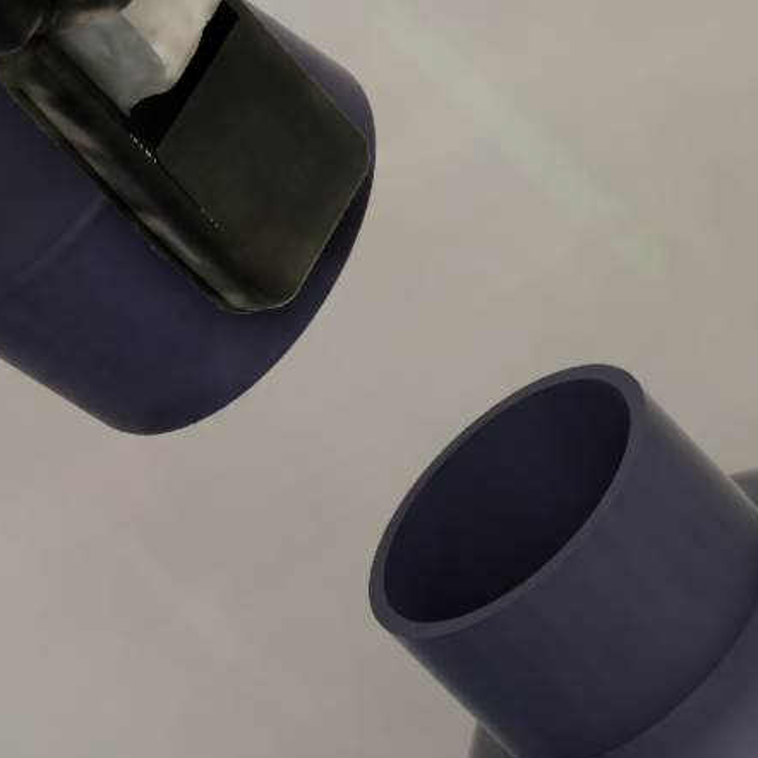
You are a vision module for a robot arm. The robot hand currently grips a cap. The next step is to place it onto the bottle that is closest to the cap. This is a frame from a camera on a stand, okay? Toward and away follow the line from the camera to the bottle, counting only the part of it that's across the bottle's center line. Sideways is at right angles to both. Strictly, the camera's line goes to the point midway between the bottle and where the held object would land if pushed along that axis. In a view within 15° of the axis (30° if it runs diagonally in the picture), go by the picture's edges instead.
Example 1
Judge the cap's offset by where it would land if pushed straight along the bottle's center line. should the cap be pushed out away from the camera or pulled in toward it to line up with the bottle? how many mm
pushed out away from the camera, 5.9 mm
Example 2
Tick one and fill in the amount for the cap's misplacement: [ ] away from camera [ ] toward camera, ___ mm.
Toward camera, 5.9 mm
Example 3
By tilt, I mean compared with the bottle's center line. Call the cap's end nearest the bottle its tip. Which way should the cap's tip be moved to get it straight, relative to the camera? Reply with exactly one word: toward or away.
toward
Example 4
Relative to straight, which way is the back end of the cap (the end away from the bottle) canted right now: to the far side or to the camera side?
Camera side
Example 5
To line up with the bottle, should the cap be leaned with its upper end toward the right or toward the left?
Its upper end should be leaned toward the right.
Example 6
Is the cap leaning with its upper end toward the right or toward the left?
Its upper end is leaning toward the left.
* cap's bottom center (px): (230, 248)
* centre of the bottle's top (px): (505, 499)
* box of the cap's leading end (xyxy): [83, 61, 382, 440]
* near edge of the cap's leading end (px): (313, 327)
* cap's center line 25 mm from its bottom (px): (44, 126)
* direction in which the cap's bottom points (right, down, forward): [0.70, 0.48, 0.53]
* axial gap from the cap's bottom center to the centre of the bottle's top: 44.4 mm
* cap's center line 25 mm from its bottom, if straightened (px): (65, 80)
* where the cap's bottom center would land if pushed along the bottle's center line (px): (508, 533)
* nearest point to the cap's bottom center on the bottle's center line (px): (229, 216)
